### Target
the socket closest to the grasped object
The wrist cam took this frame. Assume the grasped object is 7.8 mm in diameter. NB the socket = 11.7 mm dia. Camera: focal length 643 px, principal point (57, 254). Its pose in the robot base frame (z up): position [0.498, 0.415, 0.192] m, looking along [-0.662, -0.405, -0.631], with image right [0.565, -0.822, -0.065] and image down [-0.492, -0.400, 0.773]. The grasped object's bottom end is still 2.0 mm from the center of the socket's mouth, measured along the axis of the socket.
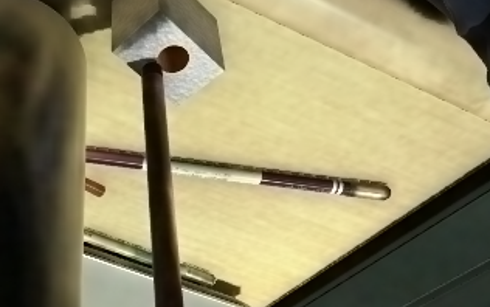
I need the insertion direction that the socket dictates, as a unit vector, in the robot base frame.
[0.00, 0.00, -1.00]
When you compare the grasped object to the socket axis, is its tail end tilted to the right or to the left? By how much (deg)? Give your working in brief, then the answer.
Leading end at (151, 68)
50 mm back along its center line: (158, 169)
If it were straight, that would be at (155, 161)
The difference has a component of 2.5 px to the right
At about 3.14 px/mm, that's 2.5 / 3.14 = 0.8 mm
Its tail end leans asin(0.8 / 50) = 1° that way, so its leading end points to the left
Answer: 1° right
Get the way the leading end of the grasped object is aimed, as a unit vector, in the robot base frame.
[0.04, 0.07, -1.00]
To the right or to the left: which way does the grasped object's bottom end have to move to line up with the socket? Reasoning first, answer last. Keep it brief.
Leading end at (151, 68), socket at (173, 59)
Gap along the axis ≈ 2.0 mm
Pushed straight in, it lands at (151, 65)
Its miss has a component of 22.1 px to the left
Scale that way ≈ 2.75 px/mm
Offset = 22.1 / 2.75 = 8.0 mm
Answer: Right
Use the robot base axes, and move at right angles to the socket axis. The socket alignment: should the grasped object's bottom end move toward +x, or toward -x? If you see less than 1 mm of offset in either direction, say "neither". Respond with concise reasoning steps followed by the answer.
Move to the right ≈ 8.0 mm, along [0.70, -0.71, 0.00]
Move further from the camera ≈ -1.6 mm, along [-0.71, -0.70, 0.00]
x: 8.0 × 0.7 + -1.6 × -0.71 = 6.7 mm
Answer: +x
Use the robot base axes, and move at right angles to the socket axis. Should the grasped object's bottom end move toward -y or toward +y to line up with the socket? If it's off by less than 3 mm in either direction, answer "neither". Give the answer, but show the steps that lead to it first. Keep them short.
Move to the right ≈ 8.0 mm, along [0.70, -0.71, 0.00]
Move further from the camera ≈ -1.6 mm, along [-0.71, -0.70, 0.00]
y: 8.0 × -0.71 + -1.6 × -0.7 = -4.6 mm
Answer: -y
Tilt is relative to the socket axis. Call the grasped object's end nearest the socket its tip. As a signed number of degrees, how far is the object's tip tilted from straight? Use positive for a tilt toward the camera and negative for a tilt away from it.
+4°
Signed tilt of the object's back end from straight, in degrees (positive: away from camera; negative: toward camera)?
+4°
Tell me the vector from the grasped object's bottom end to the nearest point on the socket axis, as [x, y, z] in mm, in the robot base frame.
[6.8, -4.5, 0.0]
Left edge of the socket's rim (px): (156, 61)
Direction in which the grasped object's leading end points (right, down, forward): [0.04, -0.82, 0.57]
